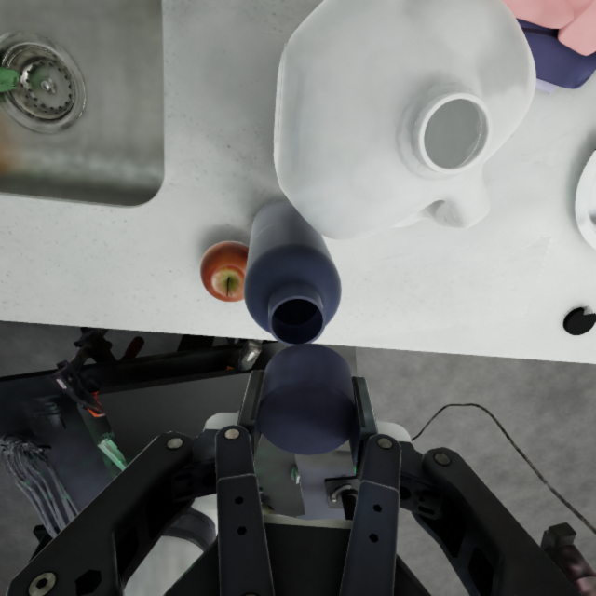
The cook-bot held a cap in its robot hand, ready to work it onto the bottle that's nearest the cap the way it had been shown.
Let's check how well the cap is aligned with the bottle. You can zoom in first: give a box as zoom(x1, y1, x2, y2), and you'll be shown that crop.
zoom(220, 240, 450, 470)
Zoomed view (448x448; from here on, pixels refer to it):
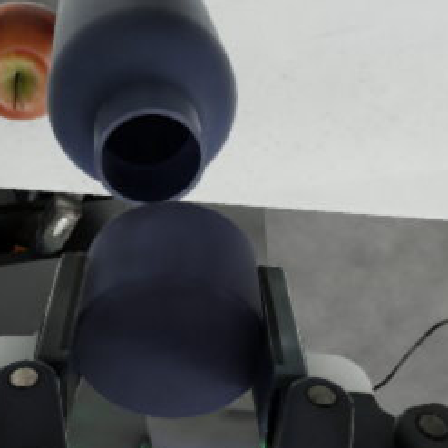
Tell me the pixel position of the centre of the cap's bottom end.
(171, 269)
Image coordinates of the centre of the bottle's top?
(150, 159)
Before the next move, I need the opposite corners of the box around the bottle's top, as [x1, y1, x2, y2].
[94, 108, 206, 207]
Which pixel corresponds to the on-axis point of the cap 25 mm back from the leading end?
(169, 344)
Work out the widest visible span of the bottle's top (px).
114 px
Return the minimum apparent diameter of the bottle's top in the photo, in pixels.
99 px
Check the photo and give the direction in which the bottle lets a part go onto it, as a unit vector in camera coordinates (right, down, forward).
[-0.07, -0.42, 0.90]
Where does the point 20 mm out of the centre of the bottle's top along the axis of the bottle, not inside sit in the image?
(155, 191)
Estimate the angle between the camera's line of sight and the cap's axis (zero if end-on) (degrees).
39.8°
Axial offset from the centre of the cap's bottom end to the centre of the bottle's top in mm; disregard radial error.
62 mm
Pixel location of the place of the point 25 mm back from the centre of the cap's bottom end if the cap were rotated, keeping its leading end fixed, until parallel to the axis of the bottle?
(182, 340)
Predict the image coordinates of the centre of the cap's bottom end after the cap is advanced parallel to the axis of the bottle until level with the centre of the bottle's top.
(154, 152)
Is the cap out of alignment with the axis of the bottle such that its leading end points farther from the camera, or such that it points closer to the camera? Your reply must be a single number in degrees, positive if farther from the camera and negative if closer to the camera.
-2.2
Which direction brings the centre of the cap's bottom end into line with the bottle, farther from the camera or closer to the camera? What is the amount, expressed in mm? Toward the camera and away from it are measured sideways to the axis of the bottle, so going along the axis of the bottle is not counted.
Farther, 2 mm
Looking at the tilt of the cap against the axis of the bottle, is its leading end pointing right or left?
Right
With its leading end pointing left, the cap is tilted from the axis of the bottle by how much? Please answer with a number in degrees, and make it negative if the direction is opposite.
-6.7
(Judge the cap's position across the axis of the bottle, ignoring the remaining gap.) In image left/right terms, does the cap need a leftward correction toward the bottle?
Yes
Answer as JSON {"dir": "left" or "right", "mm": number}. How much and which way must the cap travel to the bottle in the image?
{"dir": "left", "mm": 1}
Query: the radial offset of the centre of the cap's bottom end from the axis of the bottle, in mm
3 mm
